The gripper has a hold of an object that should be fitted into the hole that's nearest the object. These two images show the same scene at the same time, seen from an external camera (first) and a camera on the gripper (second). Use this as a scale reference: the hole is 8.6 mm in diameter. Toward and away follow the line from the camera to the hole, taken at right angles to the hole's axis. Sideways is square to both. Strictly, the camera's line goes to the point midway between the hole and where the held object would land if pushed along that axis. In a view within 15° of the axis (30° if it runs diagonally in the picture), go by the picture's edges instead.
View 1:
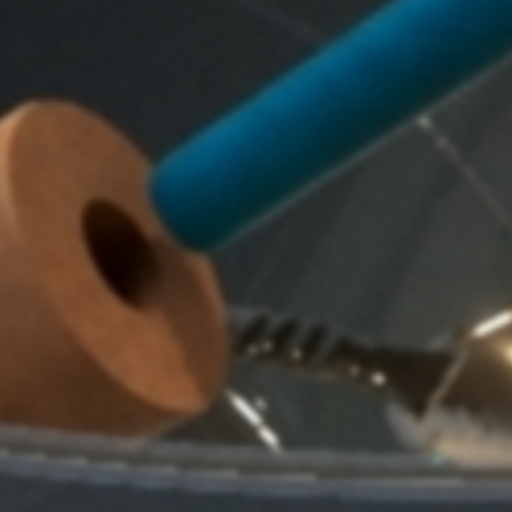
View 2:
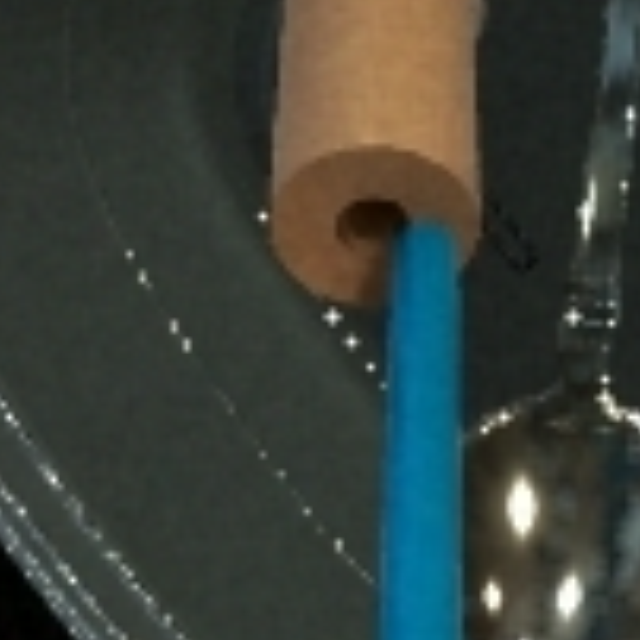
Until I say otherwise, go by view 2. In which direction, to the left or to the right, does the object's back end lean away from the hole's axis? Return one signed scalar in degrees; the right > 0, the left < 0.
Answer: -1
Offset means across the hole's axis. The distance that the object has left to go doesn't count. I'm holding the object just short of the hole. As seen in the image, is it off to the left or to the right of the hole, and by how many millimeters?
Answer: To the right, 5.7 mm
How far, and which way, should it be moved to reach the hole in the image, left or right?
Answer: 5.7 mm left
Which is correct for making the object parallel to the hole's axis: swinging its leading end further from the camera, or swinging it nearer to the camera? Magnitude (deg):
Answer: 4 degrees nearer
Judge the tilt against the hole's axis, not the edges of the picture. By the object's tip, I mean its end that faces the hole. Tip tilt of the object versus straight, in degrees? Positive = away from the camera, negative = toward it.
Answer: +4°
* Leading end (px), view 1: [176, 214]
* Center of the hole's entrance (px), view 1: [123, 256]
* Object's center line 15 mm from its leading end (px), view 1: [341, 104]
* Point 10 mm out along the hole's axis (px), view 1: [239, 190]
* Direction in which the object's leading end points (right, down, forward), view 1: [-0.79, 0.41, 0.46]
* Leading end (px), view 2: [425, 244]
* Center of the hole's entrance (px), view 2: [374, 228]
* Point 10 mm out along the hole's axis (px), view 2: [373, 286]
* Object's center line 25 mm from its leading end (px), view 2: [423, 386]
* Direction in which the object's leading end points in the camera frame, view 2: [0.04, -0.57, 0.82]
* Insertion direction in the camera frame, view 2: [0.03, -0.62, 0.78]
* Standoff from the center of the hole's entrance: 2.2 mm
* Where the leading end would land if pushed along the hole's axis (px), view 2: [425, 232]
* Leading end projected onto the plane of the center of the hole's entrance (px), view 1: [151, 228]
